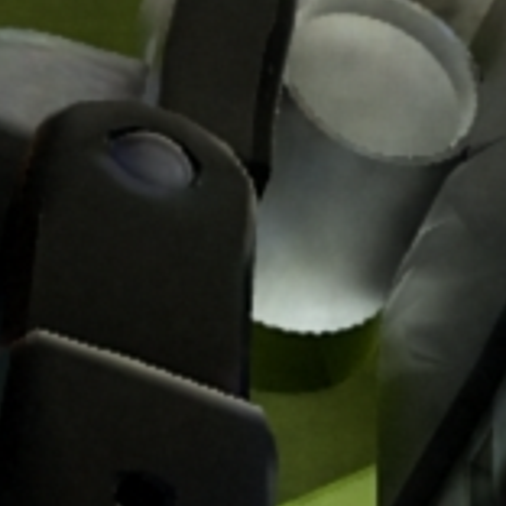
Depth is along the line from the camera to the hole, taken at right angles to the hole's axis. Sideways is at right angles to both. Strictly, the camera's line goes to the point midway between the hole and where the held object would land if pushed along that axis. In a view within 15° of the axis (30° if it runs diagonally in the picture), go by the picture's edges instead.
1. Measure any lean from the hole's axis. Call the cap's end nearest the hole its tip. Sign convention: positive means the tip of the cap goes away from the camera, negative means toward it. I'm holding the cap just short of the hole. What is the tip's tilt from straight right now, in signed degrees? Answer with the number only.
4
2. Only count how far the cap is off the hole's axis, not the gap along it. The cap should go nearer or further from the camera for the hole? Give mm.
Further, 2.6 mm.
